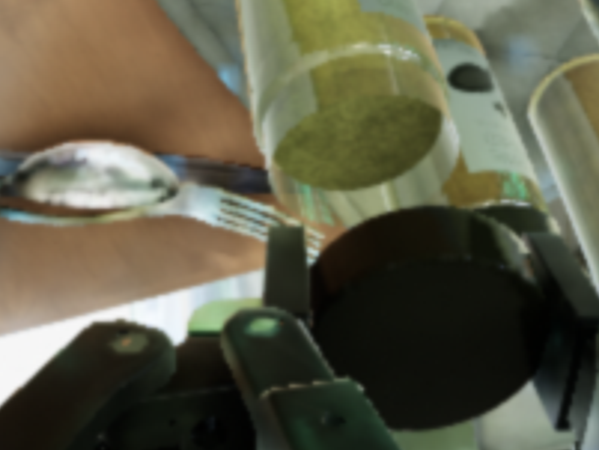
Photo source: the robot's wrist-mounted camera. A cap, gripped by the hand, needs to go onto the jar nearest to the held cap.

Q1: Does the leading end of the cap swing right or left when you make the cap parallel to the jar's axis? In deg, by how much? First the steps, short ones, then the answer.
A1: Leading end at (418, 300)
10 mm back along its center line: (426, 339)
If it were straight, that would be at (429, 347)
The difference has a component of 1.7 px left
At about 5.69 px/mm, that's 1.7 / 5.69 = 0.3 mm
Its rear end leans asin(0.3 / 10) = 2° that way, so its leading end points right
=> left, 2 deg
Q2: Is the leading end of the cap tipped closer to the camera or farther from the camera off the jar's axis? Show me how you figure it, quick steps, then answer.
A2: If it were straight, the cap would be seen about 59° from end-on
It's seen about 44° from end-on
Its rear end leans 59 - 44 = 15° closer to the camera, so its leading end points farther from the camera
=> farther
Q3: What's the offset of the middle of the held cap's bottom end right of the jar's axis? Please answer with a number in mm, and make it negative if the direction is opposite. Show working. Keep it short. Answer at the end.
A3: Leading end at (418, 300), jar at (357, 133)
Gap along the axis ≈ 42.9 mm
Pushed straight on, it lands at (374, 131)
Its miss has a component of 17.3 px right
Scale that way ≈ 4.72 px/mm
Offset = 17.3 / 4.72 = 3.7 mm
=> 3.7
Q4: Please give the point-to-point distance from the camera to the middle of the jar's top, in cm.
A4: 18.9 cm
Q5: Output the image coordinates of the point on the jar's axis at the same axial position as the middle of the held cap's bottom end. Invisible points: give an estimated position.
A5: (398, 303)
